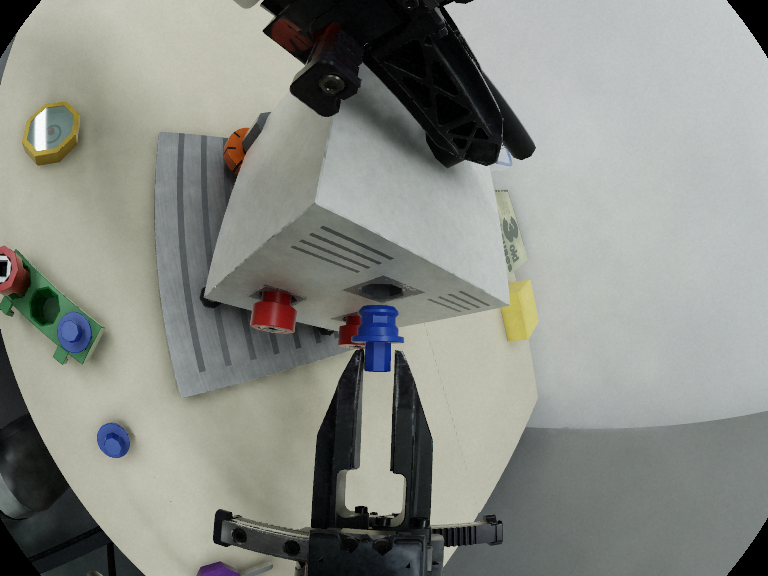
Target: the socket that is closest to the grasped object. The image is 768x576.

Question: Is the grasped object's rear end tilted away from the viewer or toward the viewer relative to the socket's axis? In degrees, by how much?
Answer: away, 7.4°

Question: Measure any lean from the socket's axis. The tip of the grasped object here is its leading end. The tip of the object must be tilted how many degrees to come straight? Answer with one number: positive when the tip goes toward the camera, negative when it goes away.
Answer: -7.4°

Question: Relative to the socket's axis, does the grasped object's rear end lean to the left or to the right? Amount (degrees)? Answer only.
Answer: right, 1.2°

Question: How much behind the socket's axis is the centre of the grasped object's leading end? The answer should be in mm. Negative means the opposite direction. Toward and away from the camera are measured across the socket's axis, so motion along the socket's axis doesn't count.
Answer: -2.0
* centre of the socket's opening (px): [381, 291]
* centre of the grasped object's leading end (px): [378, 307]
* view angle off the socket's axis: 70.9°
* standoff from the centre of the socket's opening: 8.3 mm
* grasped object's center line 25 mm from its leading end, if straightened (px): [376, 364]
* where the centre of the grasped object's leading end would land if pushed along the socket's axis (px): [379, 289]
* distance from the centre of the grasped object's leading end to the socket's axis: 2.3 mm
